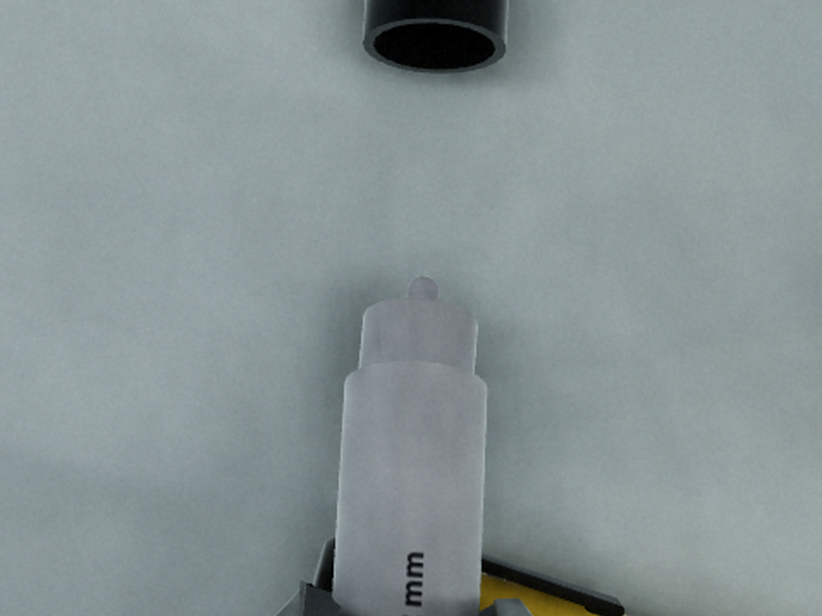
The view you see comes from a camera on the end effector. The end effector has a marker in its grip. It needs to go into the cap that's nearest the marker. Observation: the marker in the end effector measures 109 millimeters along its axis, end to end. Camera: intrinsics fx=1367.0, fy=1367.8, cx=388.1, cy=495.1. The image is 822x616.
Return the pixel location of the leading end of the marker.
[424, 276]

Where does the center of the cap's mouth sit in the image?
[434, 47]

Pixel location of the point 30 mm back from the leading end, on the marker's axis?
[412, 536]

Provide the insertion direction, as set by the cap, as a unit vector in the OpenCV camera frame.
[0.05, -1.00, 0.05]

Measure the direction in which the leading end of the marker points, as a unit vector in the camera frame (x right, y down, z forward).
[0.05, -0.96, 0.26]

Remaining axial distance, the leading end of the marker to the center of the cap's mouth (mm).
27.5 mm

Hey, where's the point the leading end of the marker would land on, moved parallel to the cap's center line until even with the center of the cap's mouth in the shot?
[436, 36]

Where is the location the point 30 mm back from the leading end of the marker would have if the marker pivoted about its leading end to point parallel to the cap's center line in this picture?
[410, 544]

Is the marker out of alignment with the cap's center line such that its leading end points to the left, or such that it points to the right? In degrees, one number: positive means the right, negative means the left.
0

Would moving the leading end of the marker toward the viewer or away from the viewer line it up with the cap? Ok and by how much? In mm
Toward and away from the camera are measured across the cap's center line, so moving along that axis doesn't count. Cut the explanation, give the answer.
away, 3.1 mm

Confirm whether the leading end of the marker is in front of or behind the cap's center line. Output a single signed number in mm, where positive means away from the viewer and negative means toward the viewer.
-3.1

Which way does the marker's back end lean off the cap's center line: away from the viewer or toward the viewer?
toward

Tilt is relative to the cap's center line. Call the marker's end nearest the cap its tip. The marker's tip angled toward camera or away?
away

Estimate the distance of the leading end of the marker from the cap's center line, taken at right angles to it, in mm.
3.1 mm
